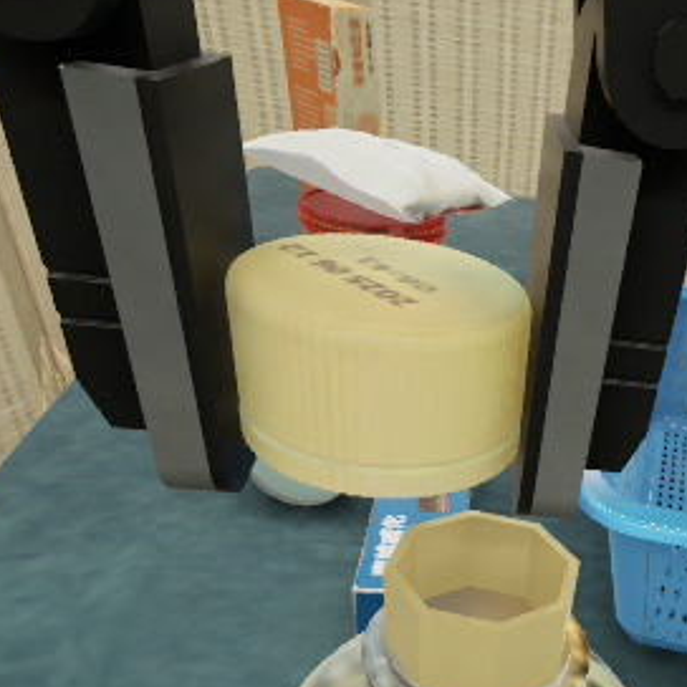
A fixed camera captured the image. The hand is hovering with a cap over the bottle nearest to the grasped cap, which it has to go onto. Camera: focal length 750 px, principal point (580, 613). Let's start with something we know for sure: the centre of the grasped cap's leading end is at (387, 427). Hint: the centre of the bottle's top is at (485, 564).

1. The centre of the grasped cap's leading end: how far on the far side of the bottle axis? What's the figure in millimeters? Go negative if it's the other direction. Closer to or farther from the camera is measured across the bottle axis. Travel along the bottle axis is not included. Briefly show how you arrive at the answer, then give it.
Bottom at (387, 427), bottle at (485, 564)
Gap along the axis ≈ 17.0 mm
Pushed straight on, it lands at (390, 546)
Its miss has a component of 14.8 px away from the camera
Scale that way ≈ 4.64 px/mm
Offset = 14.8 / 4.64 = 3.2 mm
Final answer: 3.2
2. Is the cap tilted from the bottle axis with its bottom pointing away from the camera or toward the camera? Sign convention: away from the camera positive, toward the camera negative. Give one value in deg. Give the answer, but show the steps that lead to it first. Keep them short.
Bottom at (387, 427)
10 mm back along its center line: (386, 341)
If it were straight, that would be at (385, 341)
The difference has a component of 0.2 px away from the camera
At about 3.71 px/mm, that's 0.2 / 3.71 = 0.1 mm
Its rear end leans asin(0.1 / 10) = 1° that way, so its bottom points toward the camera
Final answer: -1
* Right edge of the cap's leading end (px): (520, 437)
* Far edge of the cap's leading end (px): (394, 371)
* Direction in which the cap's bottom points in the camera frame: [-0.15, 0.75, 0.64]
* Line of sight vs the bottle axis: 53°
